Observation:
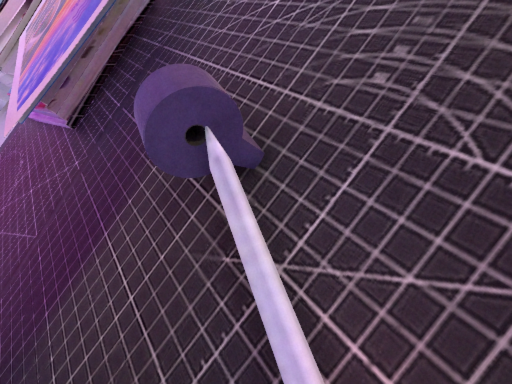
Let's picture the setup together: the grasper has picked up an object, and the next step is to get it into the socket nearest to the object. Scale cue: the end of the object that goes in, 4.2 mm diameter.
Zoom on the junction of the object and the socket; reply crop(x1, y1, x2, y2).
crop(170, 70, 270, 170)
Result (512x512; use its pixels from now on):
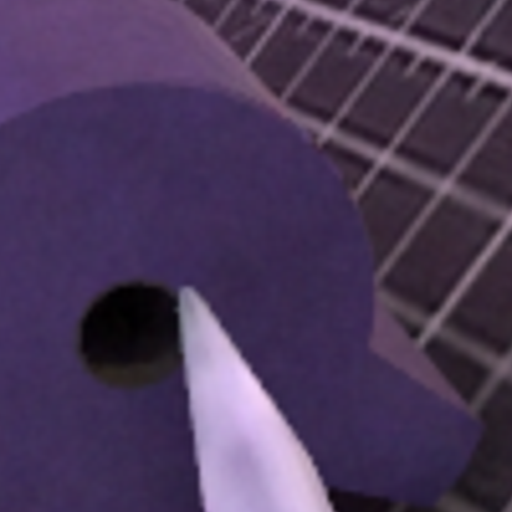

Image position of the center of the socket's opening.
(134, 335)

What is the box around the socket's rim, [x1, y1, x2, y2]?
[80, 284, 188, 384]

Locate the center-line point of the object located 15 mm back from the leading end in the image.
(245, 446)

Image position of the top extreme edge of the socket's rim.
(129, 284)

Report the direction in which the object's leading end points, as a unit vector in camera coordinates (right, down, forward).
[-0.31, -0.68, 0.67]

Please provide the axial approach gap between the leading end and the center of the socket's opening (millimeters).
0.8 mm

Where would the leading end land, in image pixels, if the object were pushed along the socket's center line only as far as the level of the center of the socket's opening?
(182, 286)

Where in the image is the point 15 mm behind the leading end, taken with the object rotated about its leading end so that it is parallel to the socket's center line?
(263, 410)

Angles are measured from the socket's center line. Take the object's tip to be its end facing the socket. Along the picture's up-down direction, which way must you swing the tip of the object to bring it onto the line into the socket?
Downward

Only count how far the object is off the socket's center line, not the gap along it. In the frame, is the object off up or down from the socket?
up

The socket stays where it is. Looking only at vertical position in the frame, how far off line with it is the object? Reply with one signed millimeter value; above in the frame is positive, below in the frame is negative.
+2.6 mm

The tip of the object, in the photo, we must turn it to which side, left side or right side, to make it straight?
left
